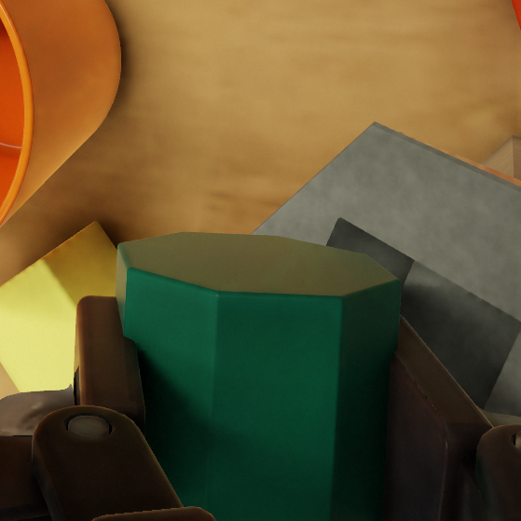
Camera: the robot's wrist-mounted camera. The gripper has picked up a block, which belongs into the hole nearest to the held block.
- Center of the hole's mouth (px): (370, 377)
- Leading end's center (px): (315, 366)
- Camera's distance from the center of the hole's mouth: 19.0 cm
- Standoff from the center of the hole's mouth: 12.7 mm
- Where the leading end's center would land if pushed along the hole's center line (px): (370, 379)

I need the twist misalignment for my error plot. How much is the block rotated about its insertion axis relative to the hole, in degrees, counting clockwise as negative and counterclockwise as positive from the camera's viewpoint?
14°

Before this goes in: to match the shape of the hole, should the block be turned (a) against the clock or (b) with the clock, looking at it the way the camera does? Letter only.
b

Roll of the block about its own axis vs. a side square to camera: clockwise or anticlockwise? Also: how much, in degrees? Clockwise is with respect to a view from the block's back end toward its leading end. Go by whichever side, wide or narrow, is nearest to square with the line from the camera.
Clockwise, 31°

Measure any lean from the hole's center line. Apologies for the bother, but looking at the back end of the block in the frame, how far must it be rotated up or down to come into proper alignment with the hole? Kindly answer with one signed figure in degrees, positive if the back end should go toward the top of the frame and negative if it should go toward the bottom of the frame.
+18°

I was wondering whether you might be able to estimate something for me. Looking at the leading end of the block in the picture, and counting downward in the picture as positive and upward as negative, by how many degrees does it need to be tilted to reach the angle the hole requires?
+18°

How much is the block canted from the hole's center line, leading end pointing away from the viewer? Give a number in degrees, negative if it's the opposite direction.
12

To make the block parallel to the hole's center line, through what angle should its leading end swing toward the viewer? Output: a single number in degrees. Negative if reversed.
12
